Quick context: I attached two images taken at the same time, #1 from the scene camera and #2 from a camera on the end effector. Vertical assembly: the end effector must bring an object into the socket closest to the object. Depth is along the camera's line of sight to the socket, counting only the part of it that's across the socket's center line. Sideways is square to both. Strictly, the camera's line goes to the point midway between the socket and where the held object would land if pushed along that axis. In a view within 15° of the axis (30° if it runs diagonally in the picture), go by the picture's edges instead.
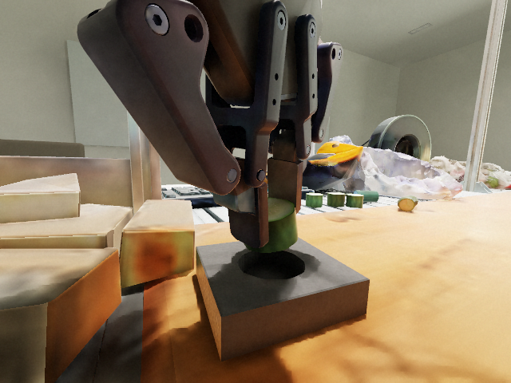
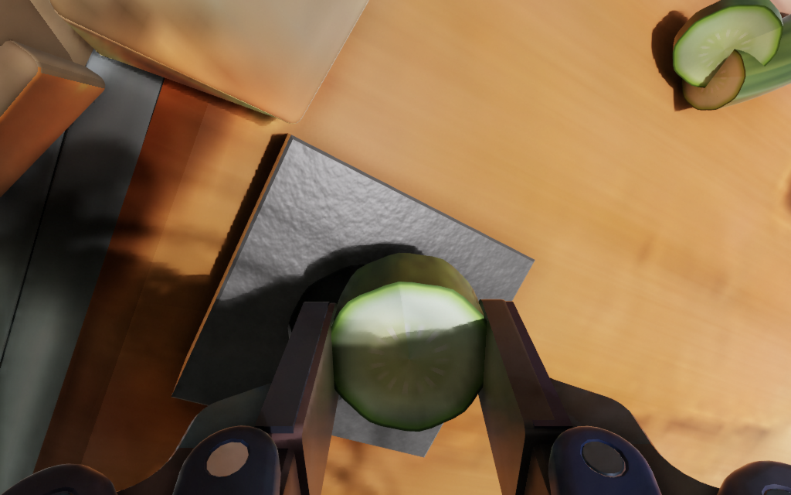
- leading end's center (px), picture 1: x=270, y=236
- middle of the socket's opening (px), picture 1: x=271, y=262
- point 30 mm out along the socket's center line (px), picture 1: x=273, y=213
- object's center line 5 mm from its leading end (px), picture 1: x=269, y=229
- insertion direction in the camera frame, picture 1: [-0.02, 0.99, 0.14]
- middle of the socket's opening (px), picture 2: x=362, y=330
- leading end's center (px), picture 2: x=407, y=318
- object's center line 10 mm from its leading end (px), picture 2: x=408, y=337
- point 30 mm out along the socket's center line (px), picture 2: x=389, y=393
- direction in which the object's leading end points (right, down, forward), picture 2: [0.01, -0.28, 0.96]
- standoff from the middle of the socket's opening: 0.0118 m
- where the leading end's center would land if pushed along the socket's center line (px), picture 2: x=395, y=300
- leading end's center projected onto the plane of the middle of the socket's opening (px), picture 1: x=269, y=253
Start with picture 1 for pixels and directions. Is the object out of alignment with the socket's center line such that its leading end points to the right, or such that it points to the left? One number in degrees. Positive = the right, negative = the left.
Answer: 9
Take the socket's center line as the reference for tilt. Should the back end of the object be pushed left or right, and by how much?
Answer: Right, 9°
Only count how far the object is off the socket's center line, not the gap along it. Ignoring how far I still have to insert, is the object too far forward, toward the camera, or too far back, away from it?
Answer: It's too far back.
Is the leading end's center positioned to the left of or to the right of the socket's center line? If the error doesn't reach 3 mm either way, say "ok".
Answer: ok
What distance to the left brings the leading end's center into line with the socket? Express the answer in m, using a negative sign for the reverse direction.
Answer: -0.0011
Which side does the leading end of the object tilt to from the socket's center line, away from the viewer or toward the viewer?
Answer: away
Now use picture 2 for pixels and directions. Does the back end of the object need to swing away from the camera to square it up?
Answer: Yes
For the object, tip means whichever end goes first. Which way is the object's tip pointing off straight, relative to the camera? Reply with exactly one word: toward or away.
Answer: away
